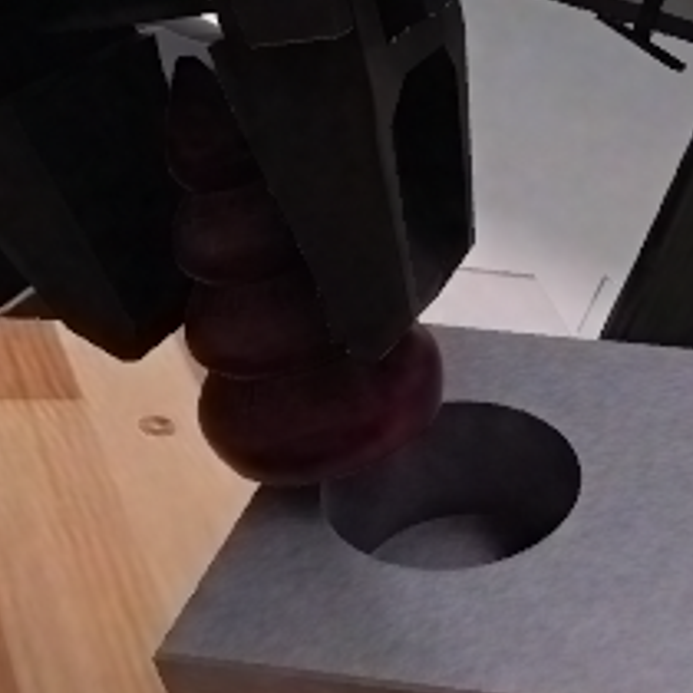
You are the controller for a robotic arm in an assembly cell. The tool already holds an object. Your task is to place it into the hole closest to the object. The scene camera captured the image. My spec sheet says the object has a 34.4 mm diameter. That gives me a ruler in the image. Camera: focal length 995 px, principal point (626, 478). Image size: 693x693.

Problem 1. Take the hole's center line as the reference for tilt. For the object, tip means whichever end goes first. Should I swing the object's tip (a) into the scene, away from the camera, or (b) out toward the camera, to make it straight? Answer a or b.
a
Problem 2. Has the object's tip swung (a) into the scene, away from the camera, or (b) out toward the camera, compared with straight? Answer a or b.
b
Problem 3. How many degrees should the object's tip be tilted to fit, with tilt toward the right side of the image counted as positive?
-11°
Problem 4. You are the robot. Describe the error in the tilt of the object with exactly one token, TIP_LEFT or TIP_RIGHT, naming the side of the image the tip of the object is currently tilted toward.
TIP_RIGHT
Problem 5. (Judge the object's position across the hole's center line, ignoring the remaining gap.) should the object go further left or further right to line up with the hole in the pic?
further right
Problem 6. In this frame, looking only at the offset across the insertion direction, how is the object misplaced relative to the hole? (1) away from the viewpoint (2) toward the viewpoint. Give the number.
1
